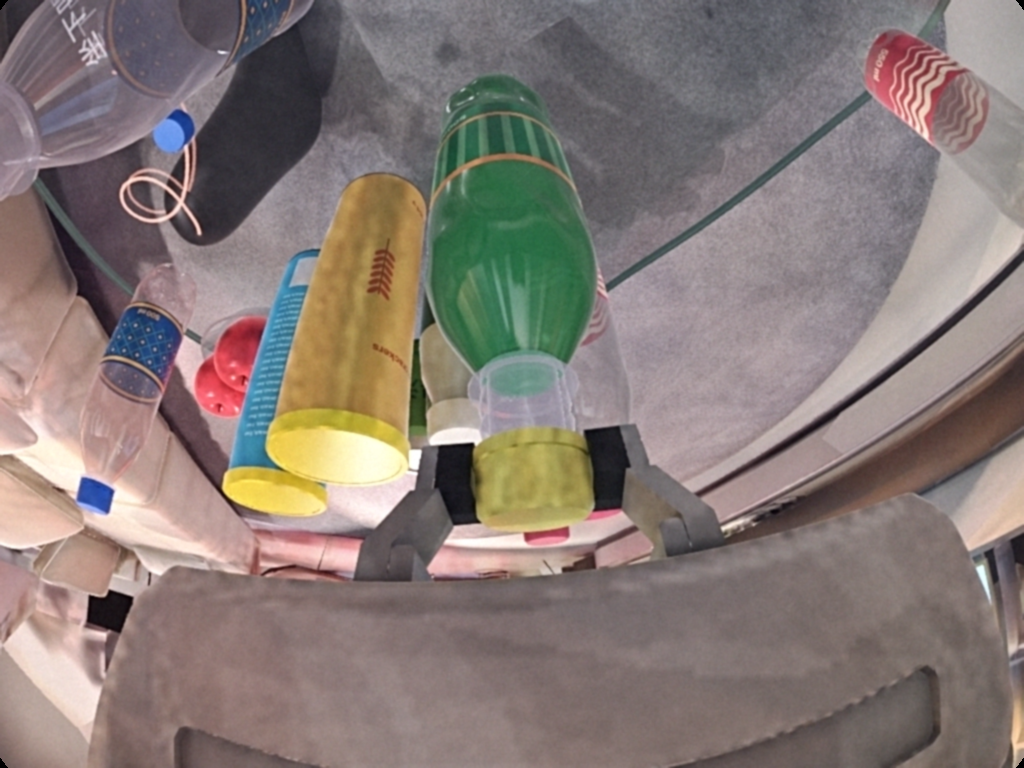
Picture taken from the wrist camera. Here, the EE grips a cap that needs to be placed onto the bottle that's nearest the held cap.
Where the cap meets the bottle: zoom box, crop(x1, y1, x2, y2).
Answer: crop(440, 390, 600, 550)
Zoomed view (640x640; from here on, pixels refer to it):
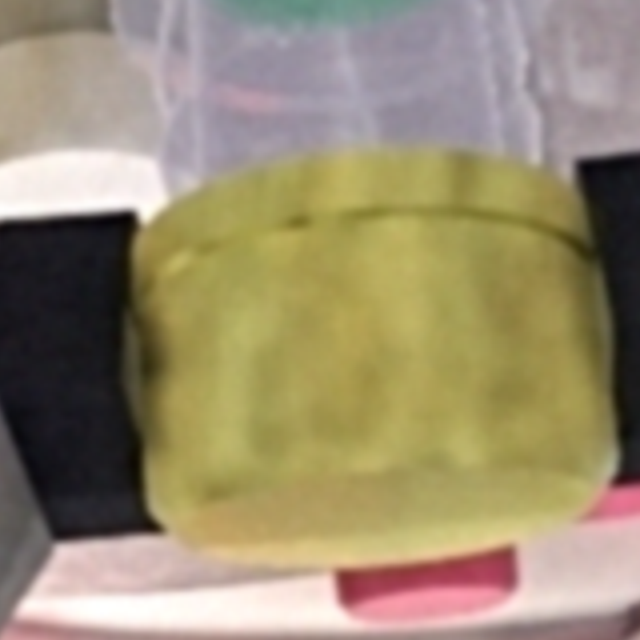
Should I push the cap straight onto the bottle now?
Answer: Yes. It's lined up and straight, so push it straight on.
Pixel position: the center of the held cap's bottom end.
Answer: (361,246)
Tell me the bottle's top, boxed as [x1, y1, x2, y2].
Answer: [172, 132, 536, 288]
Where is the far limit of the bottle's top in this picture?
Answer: (362,286)
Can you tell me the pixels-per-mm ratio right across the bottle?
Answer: 14.4
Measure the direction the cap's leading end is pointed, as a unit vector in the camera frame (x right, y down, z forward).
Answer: [-0.07, -0.85, 0.52]
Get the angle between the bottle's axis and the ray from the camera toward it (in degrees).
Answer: 66 degrees
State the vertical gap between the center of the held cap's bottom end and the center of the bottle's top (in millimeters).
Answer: 2.8 mm
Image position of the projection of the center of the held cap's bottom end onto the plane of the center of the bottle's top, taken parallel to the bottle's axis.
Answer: (357,208)
